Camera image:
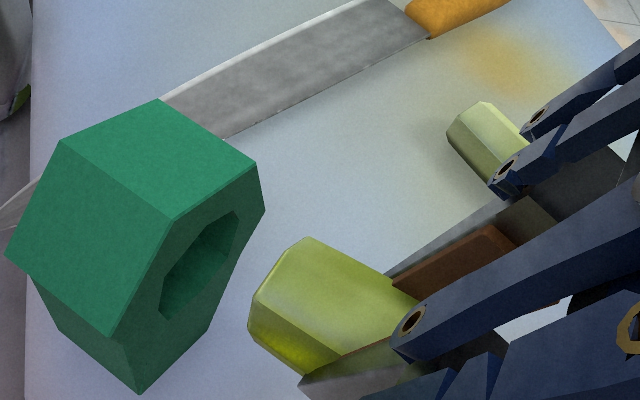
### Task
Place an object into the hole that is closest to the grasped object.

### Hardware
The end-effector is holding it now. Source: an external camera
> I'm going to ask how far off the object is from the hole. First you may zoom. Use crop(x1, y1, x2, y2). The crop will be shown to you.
crop(50, 20, 370, 340)
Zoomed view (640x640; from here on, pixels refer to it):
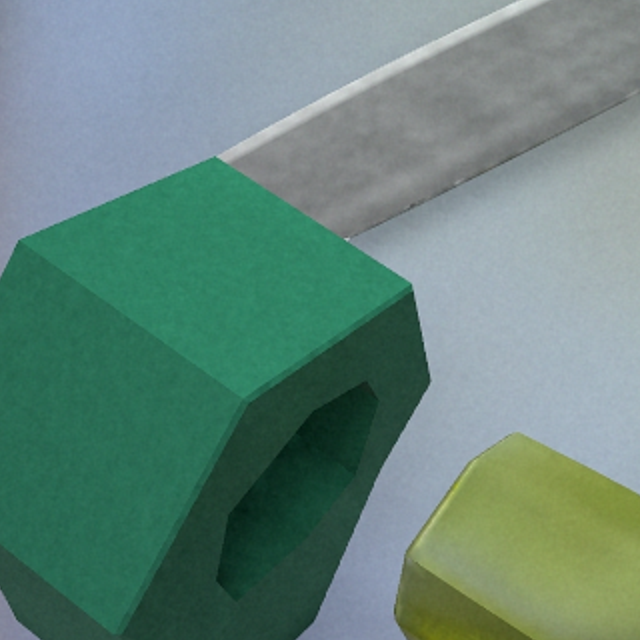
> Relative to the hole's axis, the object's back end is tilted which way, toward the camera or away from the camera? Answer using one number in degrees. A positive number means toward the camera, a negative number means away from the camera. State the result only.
6
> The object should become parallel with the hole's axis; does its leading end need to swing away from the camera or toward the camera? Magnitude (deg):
6° toward
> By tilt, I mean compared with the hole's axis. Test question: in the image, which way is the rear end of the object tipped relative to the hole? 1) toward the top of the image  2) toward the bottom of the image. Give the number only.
1
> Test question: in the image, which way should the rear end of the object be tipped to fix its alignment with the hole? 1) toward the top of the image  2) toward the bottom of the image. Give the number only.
2
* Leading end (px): [457, 529]
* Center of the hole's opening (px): [301, 488]
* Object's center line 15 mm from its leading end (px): [550, 589]
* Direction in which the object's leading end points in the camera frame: [-0.83, -0.47, 0.31]
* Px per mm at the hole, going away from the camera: 2.4
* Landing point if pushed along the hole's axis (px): [333, 442]
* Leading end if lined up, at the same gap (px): [425, 577]
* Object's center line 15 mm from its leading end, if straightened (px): [549, 594]
